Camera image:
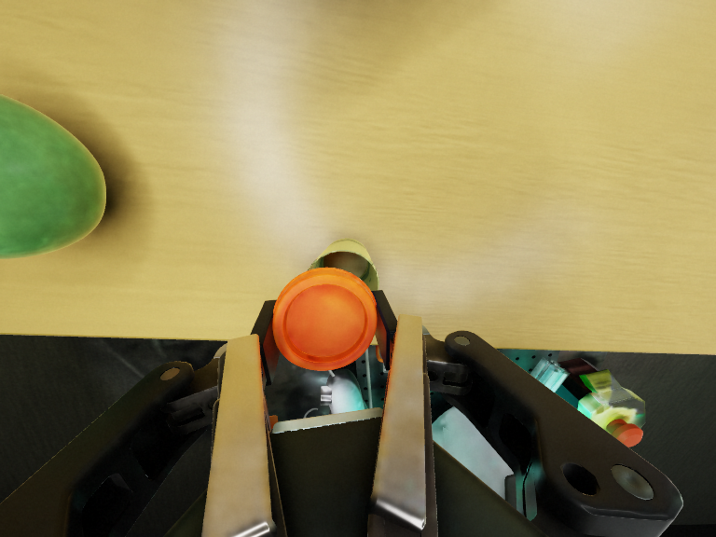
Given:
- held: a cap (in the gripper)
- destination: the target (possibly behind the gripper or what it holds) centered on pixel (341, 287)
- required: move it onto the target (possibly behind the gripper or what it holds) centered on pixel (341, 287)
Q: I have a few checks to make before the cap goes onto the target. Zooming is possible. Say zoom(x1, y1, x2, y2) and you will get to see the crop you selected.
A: zoom(240, 200, 430, 390)
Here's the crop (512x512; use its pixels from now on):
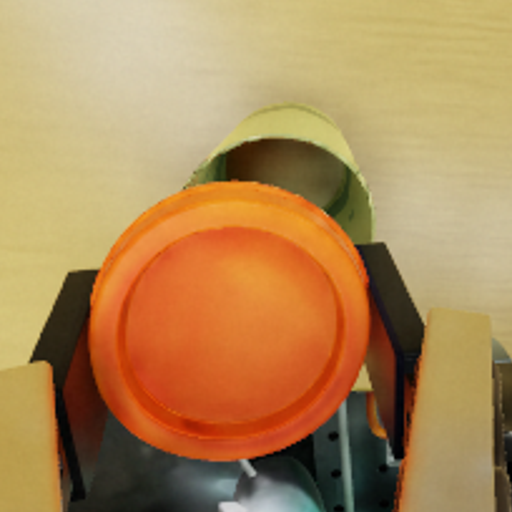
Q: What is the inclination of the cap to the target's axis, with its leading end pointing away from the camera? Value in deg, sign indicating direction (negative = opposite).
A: 6
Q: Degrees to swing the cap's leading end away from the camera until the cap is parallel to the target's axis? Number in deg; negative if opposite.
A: -6
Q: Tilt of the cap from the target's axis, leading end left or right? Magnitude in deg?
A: left, 1°
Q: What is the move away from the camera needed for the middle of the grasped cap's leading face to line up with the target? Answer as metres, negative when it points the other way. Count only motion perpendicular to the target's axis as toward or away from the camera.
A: -0.0057
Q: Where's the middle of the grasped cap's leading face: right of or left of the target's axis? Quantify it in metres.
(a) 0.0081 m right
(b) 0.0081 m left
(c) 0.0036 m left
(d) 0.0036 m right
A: b
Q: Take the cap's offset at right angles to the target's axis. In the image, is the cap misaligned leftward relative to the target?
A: Yes
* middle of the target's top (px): (275, 234)
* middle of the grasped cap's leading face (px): (231, 318)
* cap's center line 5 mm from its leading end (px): (230, 331)
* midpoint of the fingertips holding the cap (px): (234, 292)
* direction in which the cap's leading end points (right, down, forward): [-0.10, -0.26, 0.96]
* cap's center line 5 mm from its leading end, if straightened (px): (230, 333)
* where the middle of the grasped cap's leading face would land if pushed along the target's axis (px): (236, 257)
